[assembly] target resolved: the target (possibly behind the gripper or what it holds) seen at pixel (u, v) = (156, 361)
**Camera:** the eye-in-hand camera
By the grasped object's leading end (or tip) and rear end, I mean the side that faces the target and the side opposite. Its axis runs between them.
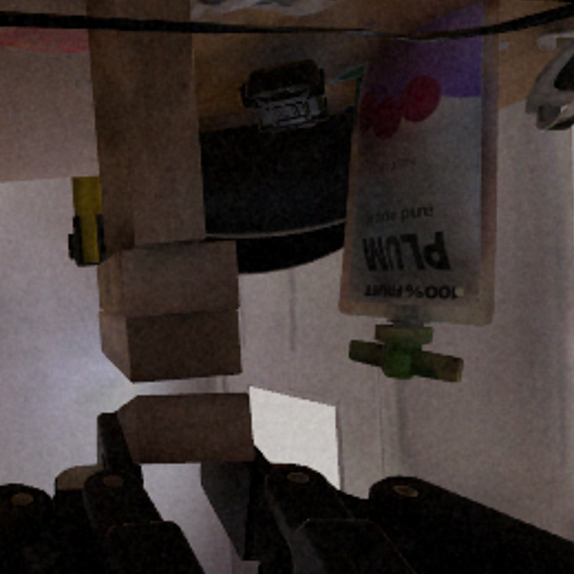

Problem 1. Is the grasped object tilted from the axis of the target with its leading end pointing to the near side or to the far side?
Far side
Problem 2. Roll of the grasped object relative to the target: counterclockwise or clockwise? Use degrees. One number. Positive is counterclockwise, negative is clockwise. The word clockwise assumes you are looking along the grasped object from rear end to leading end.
-1
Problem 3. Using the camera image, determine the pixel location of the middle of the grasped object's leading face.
(159, 408)
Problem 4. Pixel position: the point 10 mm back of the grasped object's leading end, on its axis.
(162, 445)
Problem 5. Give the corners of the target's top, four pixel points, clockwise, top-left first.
(100, 353), (174, 346), (245, 375), (129, 385)
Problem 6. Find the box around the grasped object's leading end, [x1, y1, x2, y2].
[101, 391, 250, 419]
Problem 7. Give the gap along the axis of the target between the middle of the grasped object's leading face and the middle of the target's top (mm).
12.2 mm
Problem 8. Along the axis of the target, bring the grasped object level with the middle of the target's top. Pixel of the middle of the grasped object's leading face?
(156, 364)
